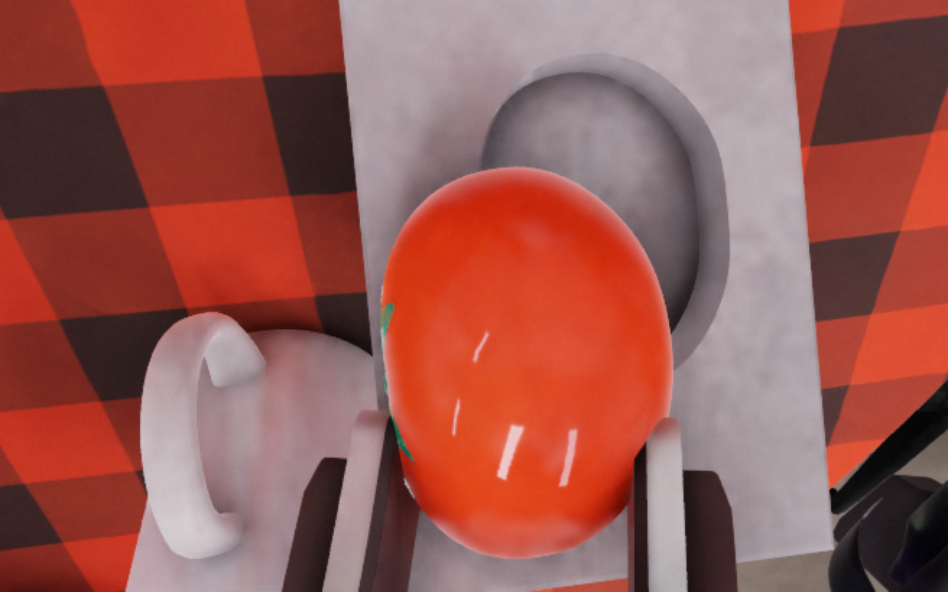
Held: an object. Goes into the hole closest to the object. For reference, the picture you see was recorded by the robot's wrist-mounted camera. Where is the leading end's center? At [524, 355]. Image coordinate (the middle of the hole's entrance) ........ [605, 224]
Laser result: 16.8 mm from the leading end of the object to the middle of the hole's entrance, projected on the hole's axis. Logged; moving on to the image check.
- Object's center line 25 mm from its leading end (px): [539, 410]
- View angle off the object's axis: 17°
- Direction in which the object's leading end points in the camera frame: [-0.07, -0.16, 0.98]
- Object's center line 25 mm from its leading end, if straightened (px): [545, 382]
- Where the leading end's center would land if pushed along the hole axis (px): [513, 341]
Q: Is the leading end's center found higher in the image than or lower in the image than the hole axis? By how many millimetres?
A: Lower, 21 mm
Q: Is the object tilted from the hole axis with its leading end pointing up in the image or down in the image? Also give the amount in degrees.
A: Up, 9°
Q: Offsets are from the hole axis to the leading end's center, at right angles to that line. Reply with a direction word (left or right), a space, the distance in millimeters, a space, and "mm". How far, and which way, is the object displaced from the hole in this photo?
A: left 17 mm
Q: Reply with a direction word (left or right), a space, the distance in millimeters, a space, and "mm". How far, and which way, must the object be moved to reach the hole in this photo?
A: right 17 mm
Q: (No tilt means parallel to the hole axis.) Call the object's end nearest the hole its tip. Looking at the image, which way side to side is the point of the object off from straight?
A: Right
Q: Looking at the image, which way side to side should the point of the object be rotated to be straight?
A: Left
